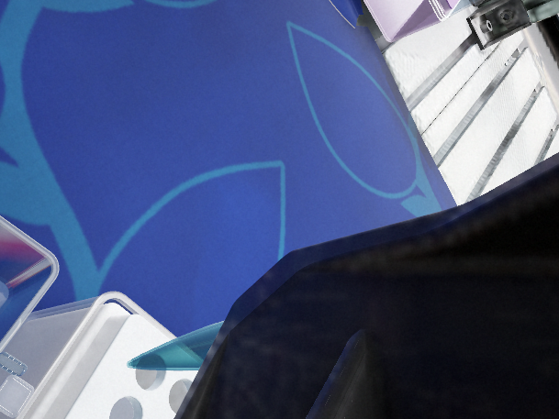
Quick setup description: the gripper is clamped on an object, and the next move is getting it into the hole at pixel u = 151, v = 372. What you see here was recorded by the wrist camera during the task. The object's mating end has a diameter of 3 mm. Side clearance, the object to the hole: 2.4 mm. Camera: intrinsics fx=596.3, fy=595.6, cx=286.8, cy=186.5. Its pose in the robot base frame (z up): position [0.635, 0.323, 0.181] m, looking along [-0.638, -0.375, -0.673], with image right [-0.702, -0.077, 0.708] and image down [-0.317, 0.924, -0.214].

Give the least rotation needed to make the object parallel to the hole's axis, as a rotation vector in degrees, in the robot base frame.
[-1, -13, 0]
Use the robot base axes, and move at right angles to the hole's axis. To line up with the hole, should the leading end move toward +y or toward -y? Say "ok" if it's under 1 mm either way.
ok
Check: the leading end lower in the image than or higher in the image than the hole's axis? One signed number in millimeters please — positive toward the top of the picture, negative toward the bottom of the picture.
2
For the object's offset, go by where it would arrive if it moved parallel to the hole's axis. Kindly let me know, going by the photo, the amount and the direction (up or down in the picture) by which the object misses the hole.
Up, 2 mm
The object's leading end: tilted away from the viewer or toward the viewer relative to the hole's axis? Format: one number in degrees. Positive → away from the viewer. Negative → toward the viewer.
13
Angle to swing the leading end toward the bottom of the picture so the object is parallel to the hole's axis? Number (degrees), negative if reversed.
-3
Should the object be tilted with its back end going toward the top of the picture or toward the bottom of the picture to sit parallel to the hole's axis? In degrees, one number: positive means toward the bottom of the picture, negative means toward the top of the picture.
3
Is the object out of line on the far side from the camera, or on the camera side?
On the camera side, 9 mm.
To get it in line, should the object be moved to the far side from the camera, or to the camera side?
To the far side from the camera, 9 mm.
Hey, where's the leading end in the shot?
[129, 364]
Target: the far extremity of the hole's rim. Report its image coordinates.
[166, 371]
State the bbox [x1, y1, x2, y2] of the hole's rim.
[135, 354, 165, 390]
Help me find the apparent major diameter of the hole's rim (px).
37
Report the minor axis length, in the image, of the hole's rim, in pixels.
30
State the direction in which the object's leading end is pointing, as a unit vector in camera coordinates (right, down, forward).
[-0.53, 0.30, 0.79]
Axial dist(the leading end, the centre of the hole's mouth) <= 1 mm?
No
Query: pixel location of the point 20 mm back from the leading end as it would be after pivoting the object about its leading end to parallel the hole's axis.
[187, 362]
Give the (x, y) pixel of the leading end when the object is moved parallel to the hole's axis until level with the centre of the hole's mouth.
[113, 364]
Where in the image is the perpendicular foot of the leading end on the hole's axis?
[168, 372]
